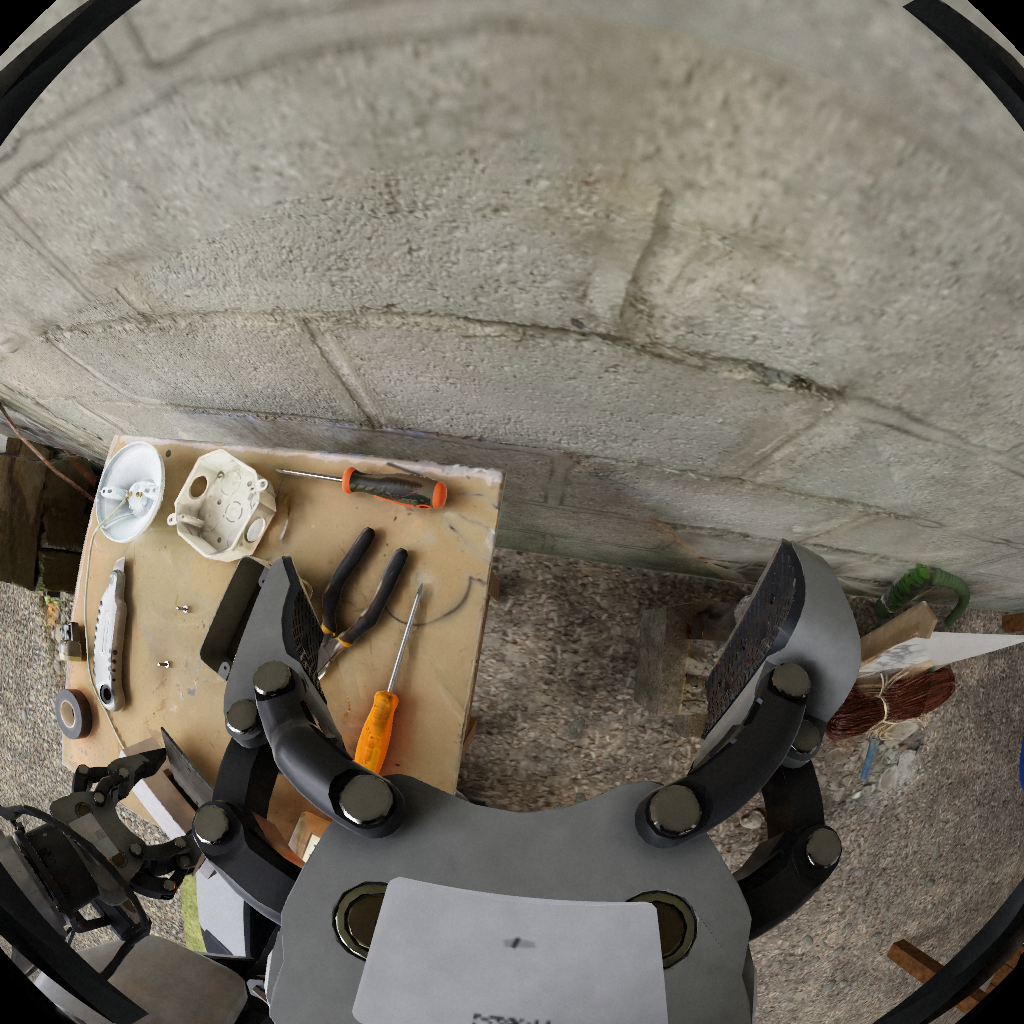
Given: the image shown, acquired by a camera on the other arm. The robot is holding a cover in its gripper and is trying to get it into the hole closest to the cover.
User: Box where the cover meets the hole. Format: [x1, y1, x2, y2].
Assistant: [130, 700, 290, 860]
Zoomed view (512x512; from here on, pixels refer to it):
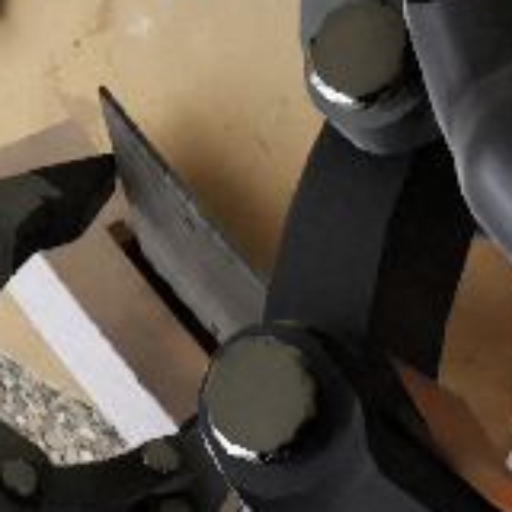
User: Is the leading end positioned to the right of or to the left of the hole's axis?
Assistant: Right
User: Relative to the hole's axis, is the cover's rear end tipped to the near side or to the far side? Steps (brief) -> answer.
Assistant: Leading end at (221, 339)
50 mm back along its center line: (209, 284)
If it were straight, that would be at (265, 254)
The difference has a component of 48.4 px to the near side
At about 2.98 px/mm, that's 48.4 / 2.98 = 16.2 mm
Its rear end leans asin(16.2 / 50) = 19° that way, so its leading end points to the far side
Answer: Near side
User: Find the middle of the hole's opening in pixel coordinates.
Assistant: (203, 334)
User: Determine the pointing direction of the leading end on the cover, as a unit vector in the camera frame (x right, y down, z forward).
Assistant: [-0.46, 0.75, 0.47]
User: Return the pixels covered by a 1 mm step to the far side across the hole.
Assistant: 2.7
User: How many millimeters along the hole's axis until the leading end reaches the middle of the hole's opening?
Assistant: 8.6 mm
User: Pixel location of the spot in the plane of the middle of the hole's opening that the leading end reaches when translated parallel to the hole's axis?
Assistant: (214, 352)
